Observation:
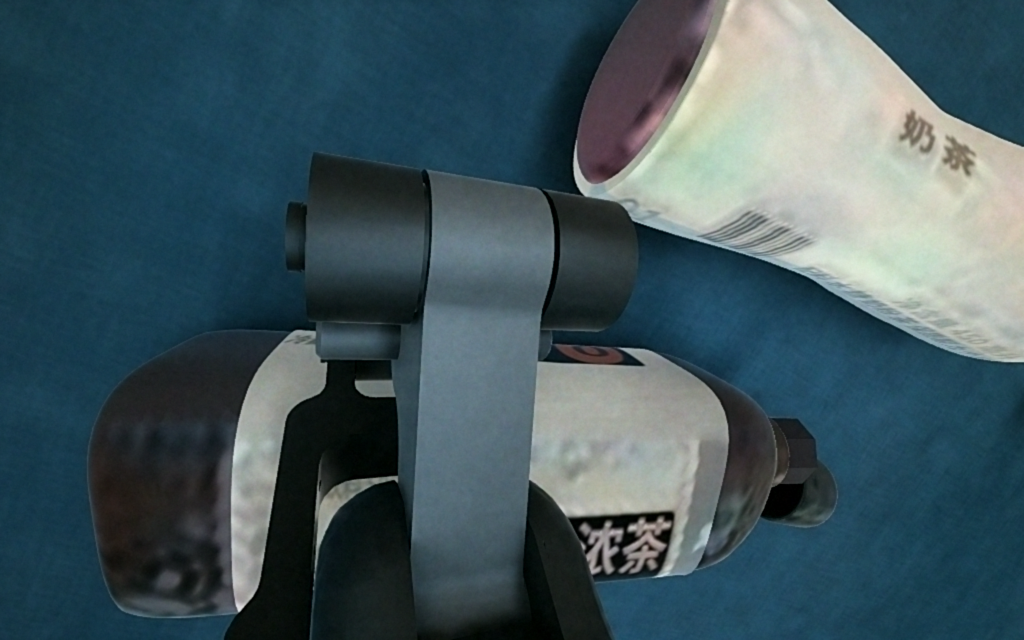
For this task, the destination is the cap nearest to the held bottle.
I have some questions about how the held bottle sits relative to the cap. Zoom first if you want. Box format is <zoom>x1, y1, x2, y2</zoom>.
<zoom>550, 240, 950, 640</zoom>
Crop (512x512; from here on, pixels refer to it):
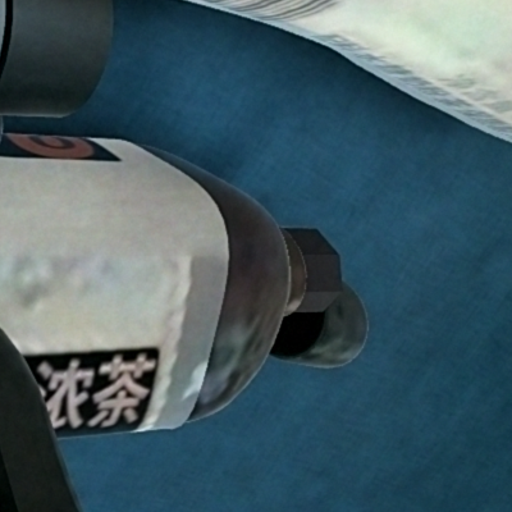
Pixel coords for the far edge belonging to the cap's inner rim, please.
[245, 296]
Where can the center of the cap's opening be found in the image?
[281, 307]
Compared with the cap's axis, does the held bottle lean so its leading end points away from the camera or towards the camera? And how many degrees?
Towards, 6 deg
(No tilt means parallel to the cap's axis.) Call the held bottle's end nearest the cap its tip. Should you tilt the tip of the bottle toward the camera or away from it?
away
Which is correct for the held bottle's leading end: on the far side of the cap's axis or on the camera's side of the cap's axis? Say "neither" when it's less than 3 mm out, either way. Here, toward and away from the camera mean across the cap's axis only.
Camera's side
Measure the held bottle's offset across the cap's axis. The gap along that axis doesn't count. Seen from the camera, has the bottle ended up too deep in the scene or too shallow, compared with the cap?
Too shallow
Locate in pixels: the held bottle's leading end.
[305, 267]
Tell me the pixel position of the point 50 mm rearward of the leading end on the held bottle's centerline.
[144, 268]
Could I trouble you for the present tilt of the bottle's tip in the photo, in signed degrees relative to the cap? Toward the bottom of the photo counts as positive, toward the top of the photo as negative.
-14°
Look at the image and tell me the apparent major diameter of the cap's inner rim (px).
90 px
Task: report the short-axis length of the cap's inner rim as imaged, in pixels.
76 px
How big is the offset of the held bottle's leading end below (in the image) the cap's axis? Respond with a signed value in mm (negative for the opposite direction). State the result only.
-12.7
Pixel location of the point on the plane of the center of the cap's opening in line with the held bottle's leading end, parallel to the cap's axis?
[317, 270]
